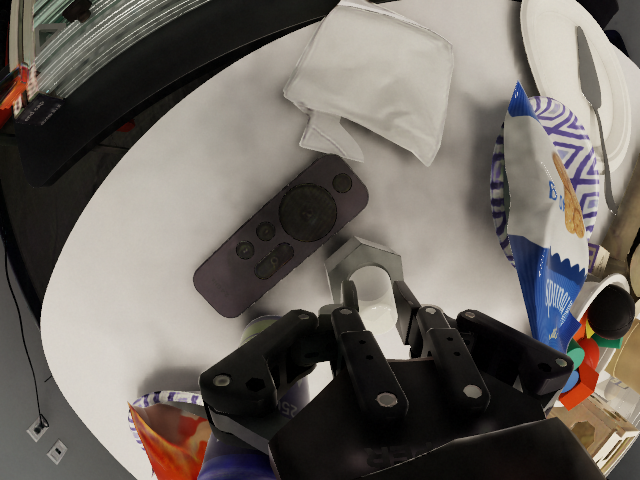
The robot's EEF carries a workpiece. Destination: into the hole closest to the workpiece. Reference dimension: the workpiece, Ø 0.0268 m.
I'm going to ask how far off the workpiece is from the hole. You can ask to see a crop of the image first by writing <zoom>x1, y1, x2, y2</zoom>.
<zoom>300, 250, 420, 370</zoom>
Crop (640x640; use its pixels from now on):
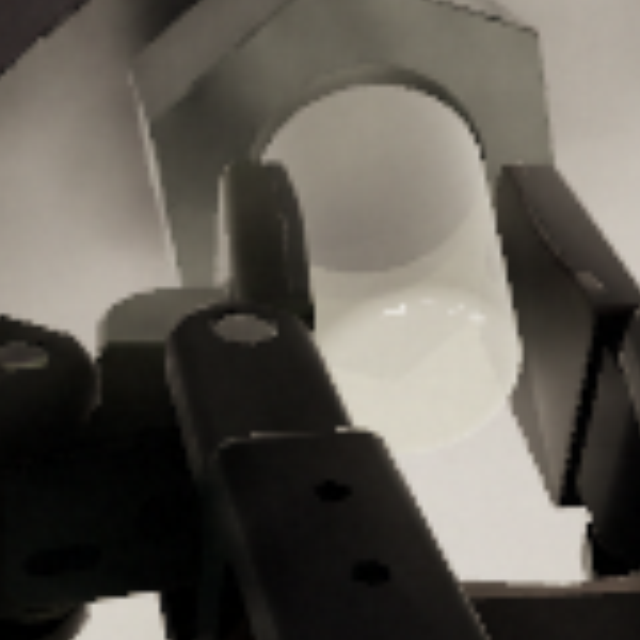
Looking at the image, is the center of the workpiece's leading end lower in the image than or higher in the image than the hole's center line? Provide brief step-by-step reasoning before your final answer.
Leading end at x=369, y=183, hole at x=366, y=186
Gap along the axis ≈ 6.2 mm
Pushed straight in, it lands at x=357, y=165
Its miss has a component of 20.9 px toward the top of the picture
Scale that way ≈ 7.73 px/mm
Offset = 20.9 / 7.73 = 2.7 mm
=> Higher
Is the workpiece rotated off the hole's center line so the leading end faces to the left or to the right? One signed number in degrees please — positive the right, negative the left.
5
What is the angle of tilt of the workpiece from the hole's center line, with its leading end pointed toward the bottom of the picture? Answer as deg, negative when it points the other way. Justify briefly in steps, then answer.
Leading end at x=369, y=183
30 mm back along its center line: x=406, y=345
If it were straight, that would be at x=440, y=283
The difference has a component of 64.3 px toward the bottom of the picture
At about 9.01 px/mm, that's 64.3 / 9.01 = 7.1 mm
Its tail end leans asin(7.1 / 30) = 14° that way, so its leading end points toward the top of the picture
=> -14
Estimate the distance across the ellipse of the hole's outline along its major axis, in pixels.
251 px
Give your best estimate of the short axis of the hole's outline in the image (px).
226 px
